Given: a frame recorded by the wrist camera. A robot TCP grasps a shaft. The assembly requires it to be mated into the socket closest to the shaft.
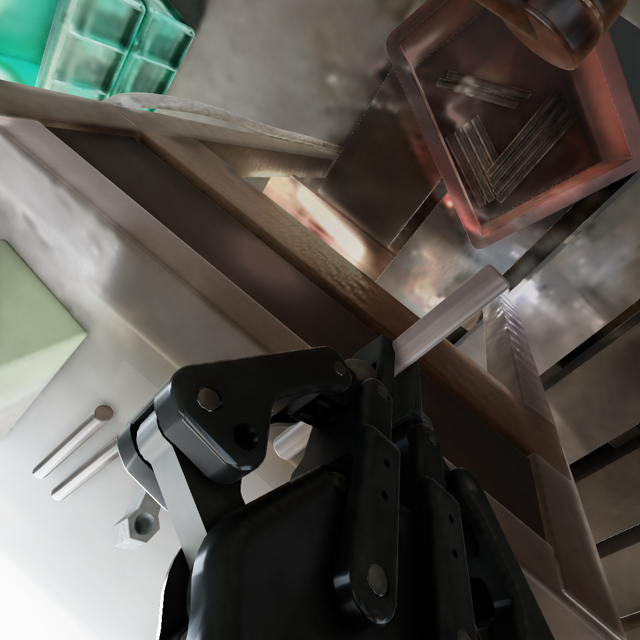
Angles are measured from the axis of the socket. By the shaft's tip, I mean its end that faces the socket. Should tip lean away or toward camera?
away

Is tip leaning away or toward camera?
toward

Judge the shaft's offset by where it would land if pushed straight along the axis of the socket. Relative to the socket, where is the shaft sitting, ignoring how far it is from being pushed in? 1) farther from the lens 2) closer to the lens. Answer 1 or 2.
1

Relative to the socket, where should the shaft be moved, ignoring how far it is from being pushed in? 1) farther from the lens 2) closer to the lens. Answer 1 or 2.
2

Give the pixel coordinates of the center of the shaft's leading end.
(282, 449)

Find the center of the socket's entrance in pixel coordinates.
(144, 523)

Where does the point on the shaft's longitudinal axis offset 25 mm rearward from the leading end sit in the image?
(317, 420)

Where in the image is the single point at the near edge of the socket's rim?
(134, 528)

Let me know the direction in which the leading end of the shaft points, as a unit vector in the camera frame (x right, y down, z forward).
[-0.70, 0.64, 0.32]

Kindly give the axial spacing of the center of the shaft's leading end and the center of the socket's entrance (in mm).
126

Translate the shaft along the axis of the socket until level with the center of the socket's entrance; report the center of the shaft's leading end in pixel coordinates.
(155, 516)

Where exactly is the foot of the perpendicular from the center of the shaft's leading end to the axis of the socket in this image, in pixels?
(272, 456)
